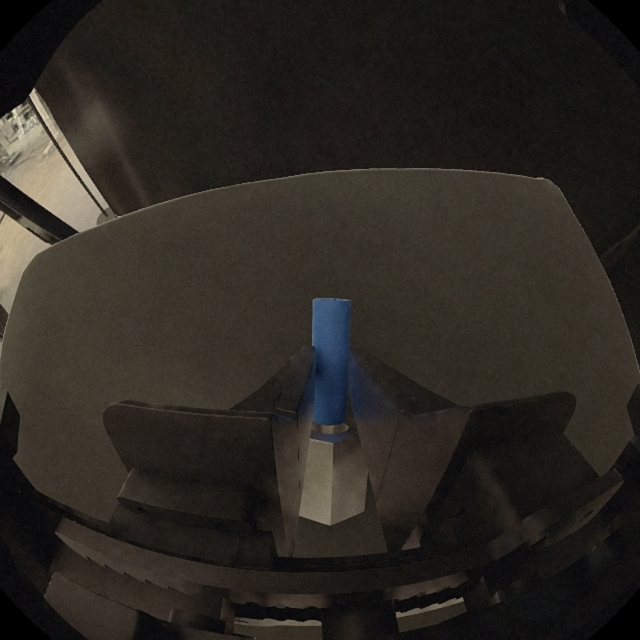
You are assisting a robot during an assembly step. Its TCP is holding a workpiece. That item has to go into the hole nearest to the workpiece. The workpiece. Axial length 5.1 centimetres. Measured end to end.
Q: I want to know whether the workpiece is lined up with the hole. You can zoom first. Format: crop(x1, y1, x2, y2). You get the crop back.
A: crop(240, 280, 420, 460)
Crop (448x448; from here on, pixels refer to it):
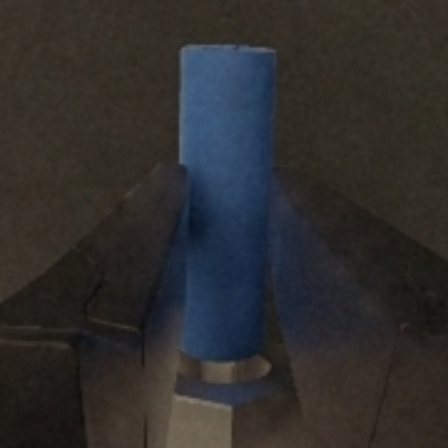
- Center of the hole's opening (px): (222, 365)
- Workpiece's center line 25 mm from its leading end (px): (225, 208)
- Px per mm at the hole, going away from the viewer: 2.0
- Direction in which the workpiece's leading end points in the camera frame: [-0.02, 0.99, 0.15]
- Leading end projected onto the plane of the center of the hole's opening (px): (221, 363)
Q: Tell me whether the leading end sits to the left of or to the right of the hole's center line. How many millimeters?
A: 0 mm
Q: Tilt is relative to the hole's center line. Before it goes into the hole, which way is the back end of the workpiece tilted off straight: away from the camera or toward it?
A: The back end is tilted 9° toward the camera.
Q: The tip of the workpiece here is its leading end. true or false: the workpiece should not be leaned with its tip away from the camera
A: true
